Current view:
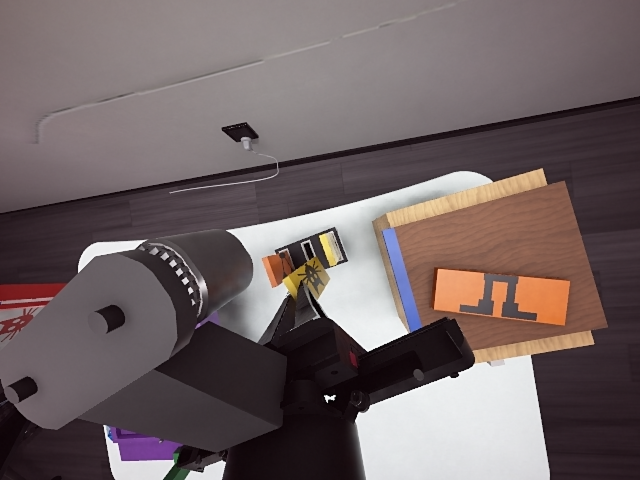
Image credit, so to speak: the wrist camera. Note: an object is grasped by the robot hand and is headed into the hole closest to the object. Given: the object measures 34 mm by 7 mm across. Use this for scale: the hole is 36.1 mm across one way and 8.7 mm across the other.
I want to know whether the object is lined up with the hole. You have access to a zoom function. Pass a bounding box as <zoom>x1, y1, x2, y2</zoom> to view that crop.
<zoom>270, 210, 370, 310</zoom>
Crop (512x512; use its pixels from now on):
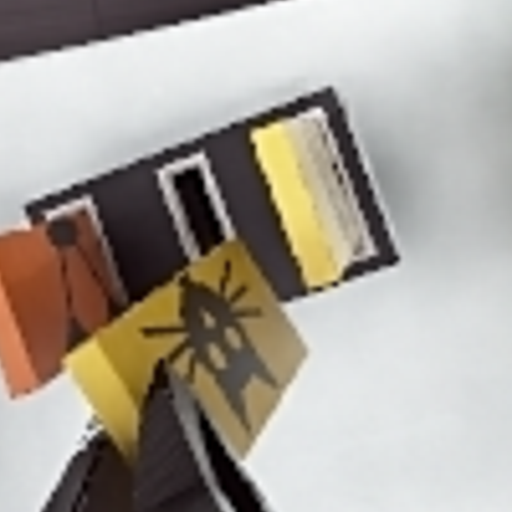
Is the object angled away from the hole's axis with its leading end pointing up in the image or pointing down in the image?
Up
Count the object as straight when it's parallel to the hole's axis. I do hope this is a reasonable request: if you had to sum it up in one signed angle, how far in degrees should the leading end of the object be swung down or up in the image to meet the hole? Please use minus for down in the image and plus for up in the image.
-4°
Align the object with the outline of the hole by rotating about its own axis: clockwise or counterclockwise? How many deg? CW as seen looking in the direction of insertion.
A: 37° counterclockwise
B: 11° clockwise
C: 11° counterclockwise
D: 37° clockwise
B
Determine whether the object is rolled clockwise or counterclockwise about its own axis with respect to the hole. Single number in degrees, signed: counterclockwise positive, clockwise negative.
+11
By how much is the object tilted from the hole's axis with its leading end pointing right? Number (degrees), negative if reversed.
+5
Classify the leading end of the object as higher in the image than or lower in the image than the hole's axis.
Lower
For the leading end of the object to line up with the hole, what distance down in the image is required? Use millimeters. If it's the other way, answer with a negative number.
-14.0
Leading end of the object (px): (262, 300)
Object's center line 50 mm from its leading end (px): (206, 361)
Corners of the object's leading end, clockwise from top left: (214, 248), (236, 234), (311, 352), (287, 366)
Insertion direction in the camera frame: [0.15, -0.03, 0.99]
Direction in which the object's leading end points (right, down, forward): [0.23, -0.10, 0.97]
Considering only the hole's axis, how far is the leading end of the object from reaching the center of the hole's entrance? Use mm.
Can't tell exactly from nearly end-on: probably 7 to 36 mm. A look from the side would help.
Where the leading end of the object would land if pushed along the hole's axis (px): (274, 286)
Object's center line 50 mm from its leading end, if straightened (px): (226, 342)
